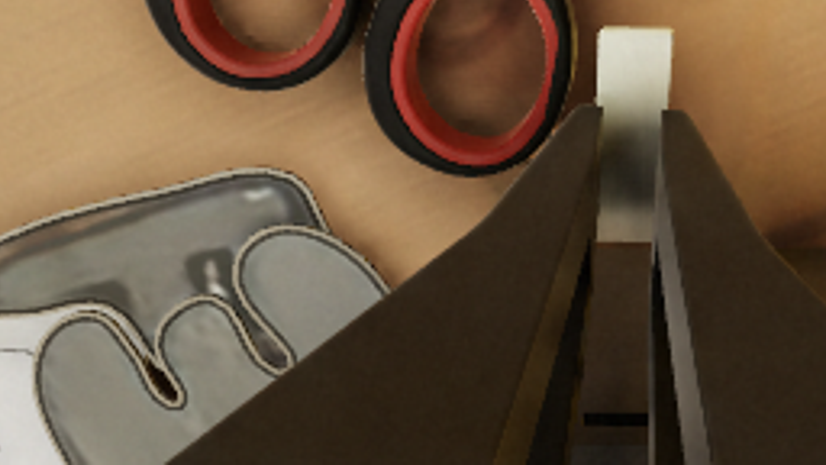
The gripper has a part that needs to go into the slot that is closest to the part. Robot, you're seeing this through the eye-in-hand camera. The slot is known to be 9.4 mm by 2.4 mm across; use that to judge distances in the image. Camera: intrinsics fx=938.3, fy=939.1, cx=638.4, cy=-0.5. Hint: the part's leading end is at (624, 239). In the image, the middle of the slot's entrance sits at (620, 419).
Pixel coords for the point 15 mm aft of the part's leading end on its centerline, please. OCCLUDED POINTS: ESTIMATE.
(629, 139)
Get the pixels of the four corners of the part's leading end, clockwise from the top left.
(591, 233), (658, 236), (658, 245), (590, 242)
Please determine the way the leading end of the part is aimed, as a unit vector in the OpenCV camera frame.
[-0.04, 0.90, 0.43]
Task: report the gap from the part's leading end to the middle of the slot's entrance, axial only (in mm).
19.5
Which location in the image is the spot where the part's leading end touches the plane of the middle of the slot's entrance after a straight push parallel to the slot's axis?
(627, 376)
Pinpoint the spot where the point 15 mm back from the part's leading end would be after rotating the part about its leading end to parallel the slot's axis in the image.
(622, 126)
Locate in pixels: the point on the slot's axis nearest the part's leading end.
(618, 273)
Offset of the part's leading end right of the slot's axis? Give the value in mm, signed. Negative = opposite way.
0.9
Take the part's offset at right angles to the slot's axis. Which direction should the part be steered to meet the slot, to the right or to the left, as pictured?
It should be steered to the left.
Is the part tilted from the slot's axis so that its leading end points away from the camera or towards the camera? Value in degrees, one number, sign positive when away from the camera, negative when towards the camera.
13
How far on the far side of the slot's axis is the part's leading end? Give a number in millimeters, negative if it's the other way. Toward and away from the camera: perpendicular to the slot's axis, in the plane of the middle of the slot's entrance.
8.4
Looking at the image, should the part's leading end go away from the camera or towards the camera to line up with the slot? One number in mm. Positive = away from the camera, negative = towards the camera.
-8.4
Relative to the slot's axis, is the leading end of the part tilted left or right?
Left
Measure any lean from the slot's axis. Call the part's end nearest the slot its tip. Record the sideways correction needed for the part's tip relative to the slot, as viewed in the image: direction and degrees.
Right, 3°
